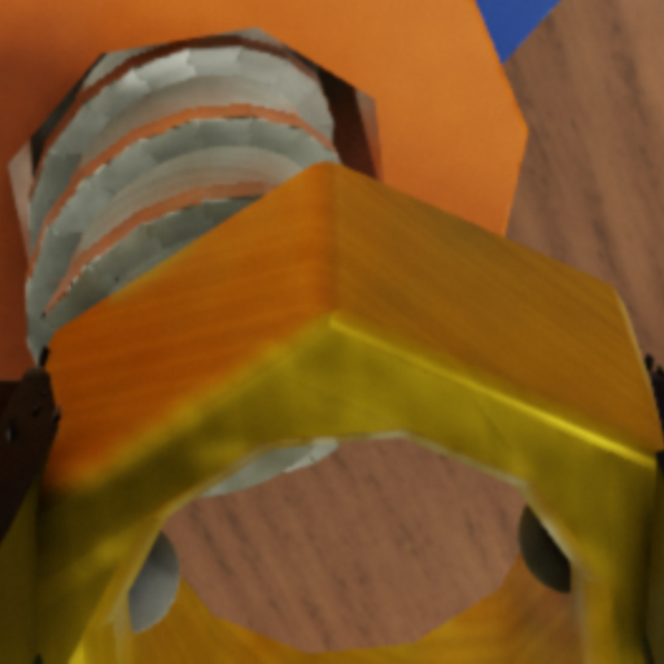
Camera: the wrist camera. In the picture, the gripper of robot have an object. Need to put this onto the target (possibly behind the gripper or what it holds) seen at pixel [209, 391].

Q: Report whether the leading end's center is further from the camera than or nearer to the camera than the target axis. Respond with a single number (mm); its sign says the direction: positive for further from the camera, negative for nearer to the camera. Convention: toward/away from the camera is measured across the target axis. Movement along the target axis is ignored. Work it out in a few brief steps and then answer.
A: Leading end at (346, 457), target at (209, 391)
Gap along the axis ≈ 5.8 mm
Pushed straight on, it lands at (331, 378)
Its miss has a component of 10.8 px further from the camera
Scale that way ≈ 14.03 px/mm
Offset = 10.8 / 14.03 = 0.8 mm
Final answer: 0.8

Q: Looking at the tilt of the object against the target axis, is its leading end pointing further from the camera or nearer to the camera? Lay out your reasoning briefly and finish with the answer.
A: If it were straight, the object would be seen about 46° from end-on
It's seen about 33° from end-on
Its rear end leans 46 - 33 = 13° nearer to the camera, so its leading end points further from the camera
Final answer: further

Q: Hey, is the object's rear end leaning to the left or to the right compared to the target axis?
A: left

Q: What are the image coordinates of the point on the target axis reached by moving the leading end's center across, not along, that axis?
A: (217, 472)
